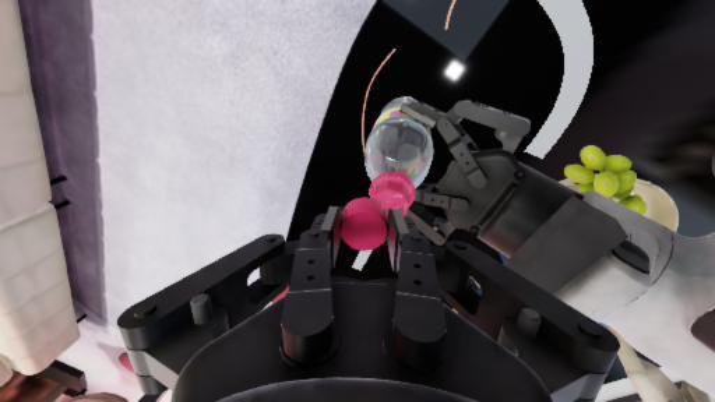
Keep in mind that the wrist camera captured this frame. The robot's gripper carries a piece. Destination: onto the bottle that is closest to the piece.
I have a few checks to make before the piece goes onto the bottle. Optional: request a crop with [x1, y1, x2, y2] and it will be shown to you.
[300, 160, 450, 310]
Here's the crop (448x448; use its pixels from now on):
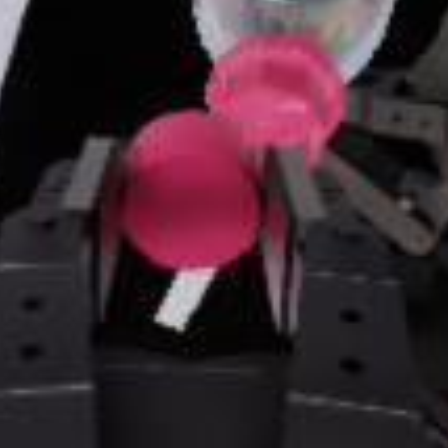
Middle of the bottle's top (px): (269, 135)
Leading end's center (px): (192, 174)
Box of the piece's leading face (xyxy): [122, 110, 263, 233]
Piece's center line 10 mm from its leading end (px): (192, 198)
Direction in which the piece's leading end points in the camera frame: [0.04, -0.43, 0.90]
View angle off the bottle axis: 32°
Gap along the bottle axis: 6.6 mm
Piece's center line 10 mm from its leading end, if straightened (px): (185, 202)
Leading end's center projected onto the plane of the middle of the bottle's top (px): (197, 157)

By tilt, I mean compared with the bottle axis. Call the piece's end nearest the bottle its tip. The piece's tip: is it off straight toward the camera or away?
Away, by 7°.

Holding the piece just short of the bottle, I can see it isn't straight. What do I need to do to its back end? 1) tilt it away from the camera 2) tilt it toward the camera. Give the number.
1

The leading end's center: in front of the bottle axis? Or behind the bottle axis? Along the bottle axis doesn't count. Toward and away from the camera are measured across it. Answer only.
Behind
